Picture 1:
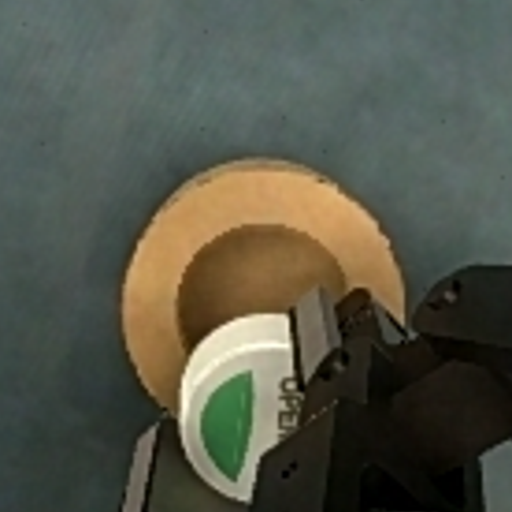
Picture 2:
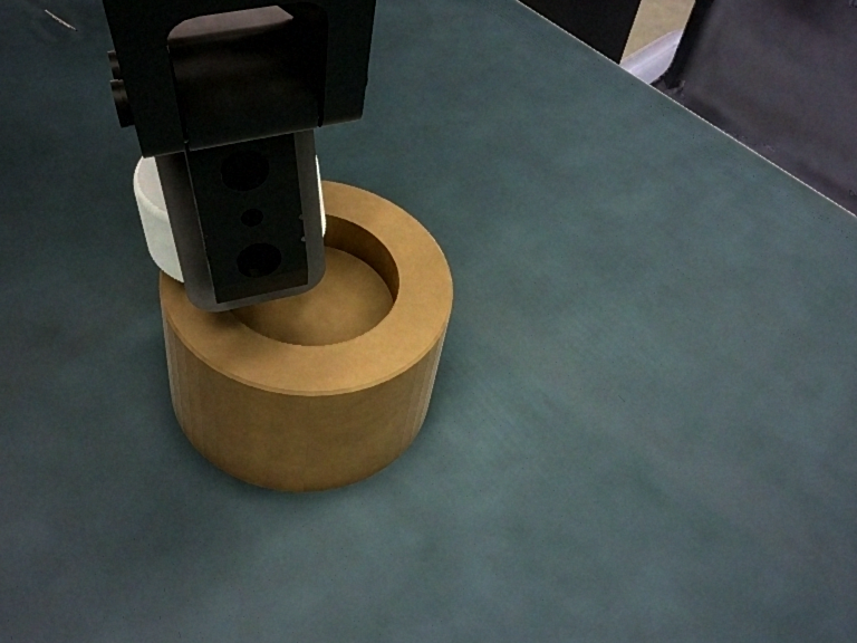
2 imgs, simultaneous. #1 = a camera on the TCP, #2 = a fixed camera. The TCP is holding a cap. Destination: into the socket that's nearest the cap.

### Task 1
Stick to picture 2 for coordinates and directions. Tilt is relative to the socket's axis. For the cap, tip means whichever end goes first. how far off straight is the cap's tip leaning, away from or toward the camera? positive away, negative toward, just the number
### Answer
-4°
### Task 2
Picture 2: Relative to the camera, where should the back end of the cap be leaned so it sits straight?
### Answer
Toward the camera
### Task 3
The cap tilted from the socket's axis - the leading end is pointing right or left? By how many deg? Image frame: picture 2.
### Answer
7° right
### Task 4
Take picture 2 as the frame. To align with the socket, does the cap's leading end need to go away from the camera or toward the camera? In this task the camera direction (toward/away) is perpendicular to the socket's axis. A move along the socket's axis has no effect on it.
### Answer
toward
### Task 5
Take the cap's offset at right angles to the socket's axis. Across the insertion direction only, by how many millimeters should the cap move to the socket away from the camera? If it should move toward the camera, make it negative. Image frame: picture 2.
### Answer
-6.6 mm
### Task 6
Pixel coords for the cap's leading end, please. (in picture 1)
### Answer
(267, 395)
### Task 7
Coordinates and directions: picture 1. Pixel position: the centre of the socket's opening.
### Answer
(263, 311)
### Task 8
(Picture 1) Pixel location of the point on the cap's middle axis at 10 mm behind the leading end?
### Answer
(268, 418)
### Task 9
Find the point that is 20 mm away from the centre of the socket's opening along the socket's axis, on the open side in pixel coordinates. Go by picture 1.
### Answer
(266, 335)
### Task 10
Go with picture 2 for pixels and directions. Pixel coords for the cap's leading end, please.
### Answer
(237, 229)
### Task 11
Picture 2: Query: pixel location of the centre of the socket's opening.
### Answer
(309, 275)
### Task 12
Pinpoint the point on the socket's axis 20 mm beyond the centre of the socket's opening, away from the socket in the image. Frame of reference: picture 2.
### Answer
(314, 191)
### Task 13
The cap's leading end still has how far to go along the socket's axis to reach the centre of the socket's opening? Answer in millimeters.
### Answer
4.2 mm
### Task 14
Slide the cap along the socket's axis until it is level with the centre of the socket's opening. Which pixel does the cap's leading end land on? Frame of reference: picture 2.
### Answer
(237, 246)
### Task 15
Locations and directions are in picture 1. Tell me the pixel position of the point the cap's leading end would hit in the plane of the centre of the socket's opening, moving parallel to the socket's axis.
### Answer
(266, 389)
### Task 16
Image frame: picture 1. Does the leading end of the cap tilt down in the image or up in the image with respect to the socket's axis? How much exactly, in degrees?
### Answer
9° up
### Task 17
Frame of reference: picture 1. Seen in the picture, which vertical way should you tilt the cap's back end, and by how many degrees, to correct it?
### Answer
Up, 9°
